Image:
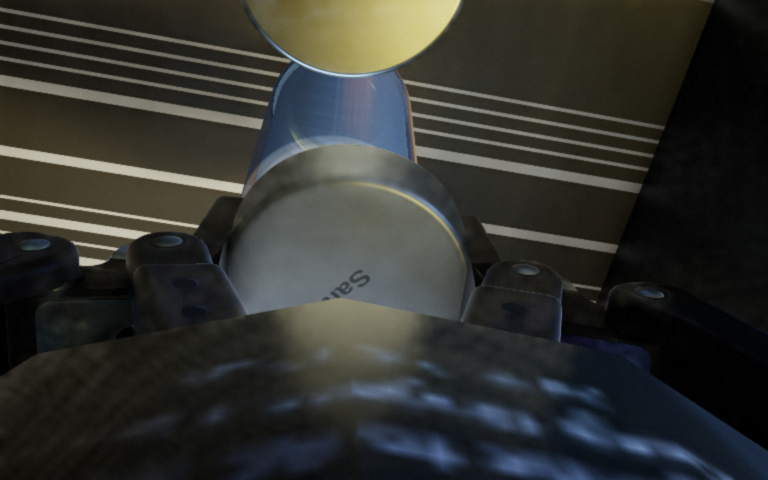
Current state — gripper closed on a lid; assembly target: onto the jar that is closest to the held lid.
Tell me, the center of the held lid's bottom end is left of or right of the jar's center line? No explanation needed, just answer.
right
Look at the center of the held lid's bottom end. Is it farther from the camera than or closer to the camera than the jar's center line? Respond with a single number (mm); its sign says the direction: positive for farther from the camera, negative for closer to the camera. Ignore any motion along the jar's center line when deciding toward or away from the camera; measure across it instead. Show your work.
Leading end at (349, 248), jar at (330, 225)
Gap along the axis ≈ 32.8 mm
Pushed straight on, it lands at (352, 172)
Its miss has a component of 54.0 px closer to the camera
Scale that way ≈ 3.85 px/mm
Offset = 54.0 / 3.85 = 14.0 mm
Answer: -14.0
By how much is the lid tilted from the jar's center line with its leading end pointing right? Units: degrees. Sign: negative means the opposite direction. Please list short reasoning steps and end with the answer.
Leading end at (349, 248)
10 mm back along its center line: (347, 278)
If it were straight, that would be at (347, 277)
The difference has a component of 0.2 px left
At about 5.56 px/mm, that's 0.2 / 5.56 = 0.0 mm
Its back end leans asin(0.0 / 10) = 0° that way
Answer: 0
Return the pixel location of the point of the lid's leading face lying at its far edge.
(342, 339)
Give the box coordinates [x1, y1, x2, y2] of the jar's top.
[240, 143, 420, 299]
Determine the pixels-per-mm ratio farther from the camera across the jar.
3.7
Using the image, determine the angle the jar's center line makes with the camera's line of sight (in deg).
30 degrees
